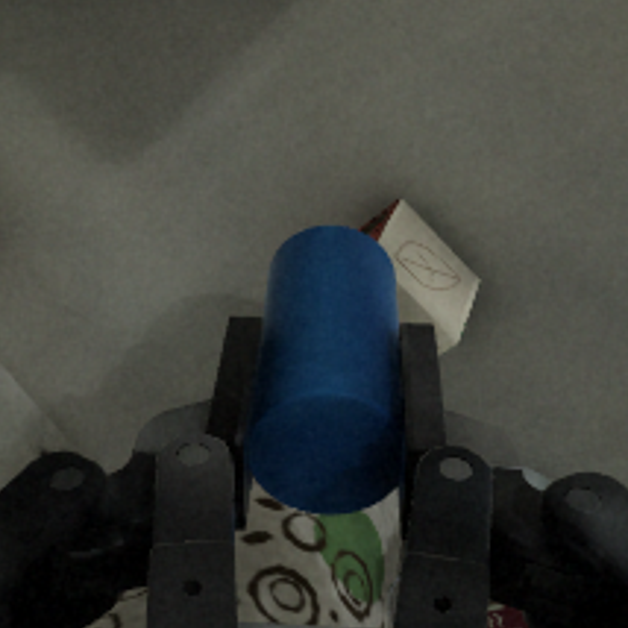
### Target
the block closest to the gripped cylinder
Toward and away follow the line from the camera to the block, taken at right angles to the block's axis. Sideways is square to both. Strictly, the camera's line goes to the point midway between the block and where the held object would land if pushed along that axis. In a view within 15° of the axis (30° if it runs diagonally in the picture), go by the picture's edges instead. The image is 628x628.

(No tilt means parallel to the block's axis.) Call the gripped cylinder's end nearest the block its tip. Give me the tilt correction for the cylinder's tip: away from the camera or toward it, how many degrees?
Toward the camera, 6°

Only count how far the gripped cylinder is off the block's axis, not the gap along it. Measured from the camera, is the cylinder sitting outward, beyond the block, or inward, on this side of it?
Inward

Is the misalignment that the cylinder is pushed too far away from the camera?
No

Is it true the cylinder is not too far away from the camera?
Yes

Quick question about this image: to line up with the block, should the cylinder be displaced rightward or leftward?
It should be displaced rightward.

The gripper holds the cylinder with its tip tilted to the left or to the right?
The tip is tilted to the left.

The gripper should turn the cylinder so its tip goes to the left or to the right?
So the tip goes to the right.

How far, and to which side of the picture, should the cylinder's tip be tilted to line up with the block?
15° to the right
